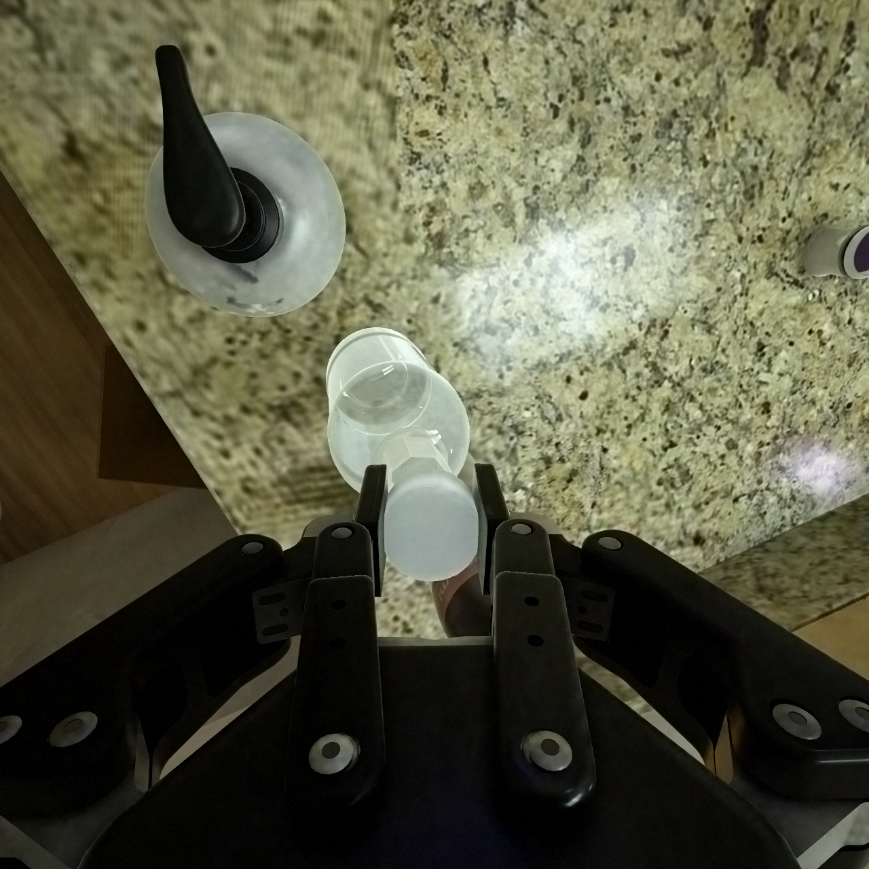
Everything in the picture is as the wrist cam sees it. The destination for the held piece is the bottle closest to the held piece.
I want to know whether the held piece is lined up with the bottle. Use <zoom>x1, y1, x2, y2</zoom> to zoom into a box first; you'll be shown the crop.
<zoom>370, 380, 550, 560</zoom>
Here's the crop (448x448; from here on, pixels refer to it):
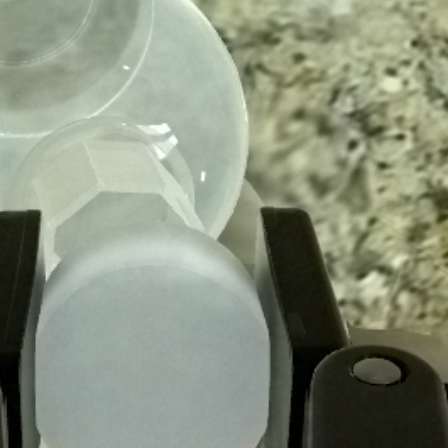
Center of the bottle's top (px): (123, 258)
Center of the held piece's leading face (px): (149, 332)
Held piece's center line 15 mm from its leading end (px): (152, 375)
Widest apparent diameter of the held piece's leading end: 232 px
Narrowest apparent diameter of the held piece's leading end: 220 px
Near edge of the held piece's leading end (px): (110, 225)
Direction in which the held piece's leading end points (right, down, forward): [-0.03, -0.18, 0.98]
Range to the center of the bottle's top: 17.6 cm
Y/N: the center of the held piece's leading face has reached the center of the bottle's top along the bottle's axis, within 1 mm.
No
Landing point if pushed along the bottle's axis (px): (126, 272)
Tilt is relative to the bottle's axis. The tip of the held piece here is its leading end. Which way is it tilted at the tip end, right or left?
right
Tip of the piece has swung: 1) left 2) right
2
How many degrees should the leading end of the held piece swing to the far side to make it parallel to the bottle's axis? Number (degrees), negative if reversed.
-13
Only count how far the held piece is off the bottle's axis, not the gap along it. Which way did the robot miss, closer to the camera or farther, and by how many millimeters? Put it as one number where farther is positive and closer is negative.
+2.3 mm
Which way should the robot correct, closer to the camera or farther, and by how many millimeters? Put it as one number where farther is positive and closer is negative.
-2.3 mm
